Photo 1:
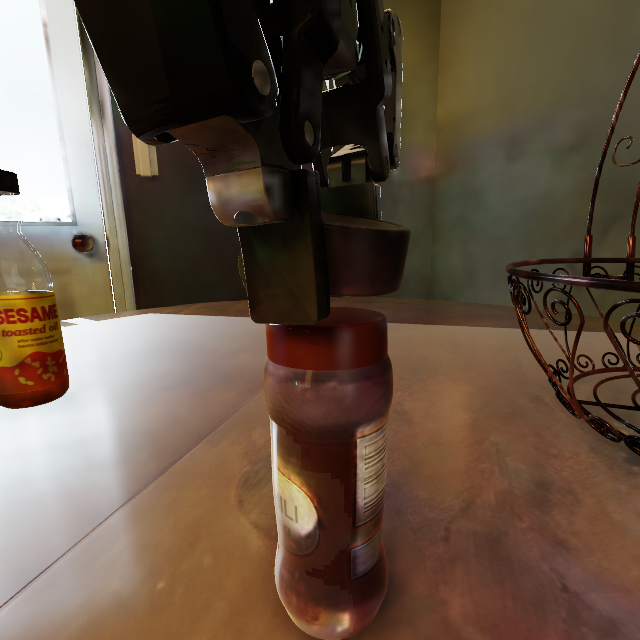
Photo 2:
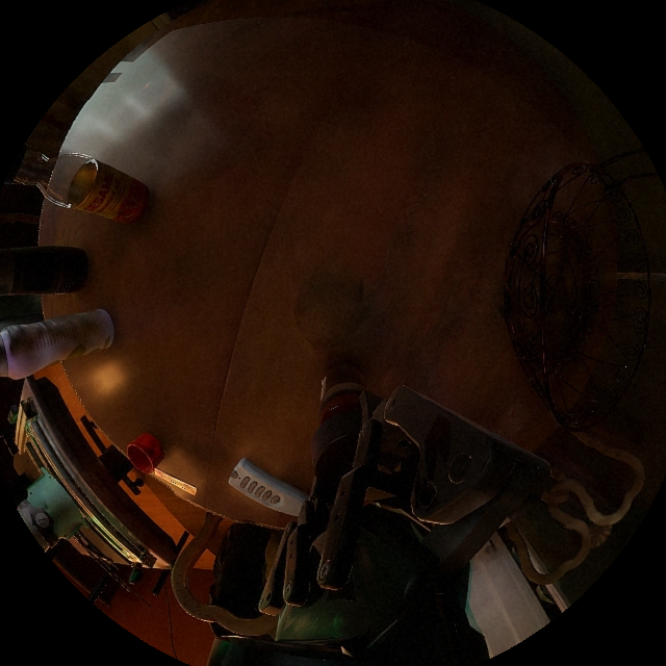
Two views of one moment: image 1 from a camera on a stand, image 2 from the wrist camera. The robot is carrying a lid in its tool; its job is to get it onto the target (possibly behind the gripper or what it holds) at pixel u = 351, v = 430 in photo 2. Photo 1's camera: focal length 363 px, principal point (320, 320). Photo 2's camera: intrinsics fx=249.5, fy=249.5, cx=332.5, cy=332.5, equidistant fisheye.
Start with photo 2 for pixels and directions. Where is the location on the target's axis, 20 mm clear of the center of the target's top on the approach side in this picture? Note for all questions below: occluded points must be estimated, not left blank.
(354, 448)

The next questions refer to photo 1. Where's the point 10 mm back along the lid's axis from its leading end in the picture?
(328, 245)

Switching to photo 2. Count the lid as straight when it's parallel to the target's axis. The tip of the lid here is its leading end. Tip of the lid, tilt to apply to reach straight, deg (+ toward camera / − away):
-10°

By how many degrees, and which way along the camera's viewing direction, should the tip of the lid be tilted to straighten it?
10° away from the camera

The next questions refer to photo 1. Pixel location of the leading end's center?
(325, 275)

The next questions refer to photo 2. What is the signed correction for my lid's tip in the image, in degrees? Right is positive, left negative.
6°

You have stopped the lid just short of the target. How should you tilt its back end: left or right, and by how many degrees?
Left, 6°

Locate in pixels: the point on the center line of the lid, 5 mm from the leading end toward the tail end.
(354, 447)

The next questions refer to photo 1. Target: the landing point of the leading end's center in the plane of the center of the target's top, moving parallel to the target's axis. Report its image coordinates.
(325, 314)

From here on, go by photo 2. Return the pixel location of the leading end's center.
(353, 441)

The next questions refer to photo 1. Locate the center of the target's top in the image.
(325, 314)

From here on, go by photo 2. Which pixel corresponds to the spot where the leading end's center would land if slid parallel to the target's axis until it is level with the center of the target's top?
(351, 430)

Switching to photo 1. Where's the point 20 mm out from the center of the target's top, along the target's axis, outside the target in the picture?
(324, 254)

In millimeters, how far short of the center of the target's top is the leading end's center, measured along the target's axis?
13.2 mm

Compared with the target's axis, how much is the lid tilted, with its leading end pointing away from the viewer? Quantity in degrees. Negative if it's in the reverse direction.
9

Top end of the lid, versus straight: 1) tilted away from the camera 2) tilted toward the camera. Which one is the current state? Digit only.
2
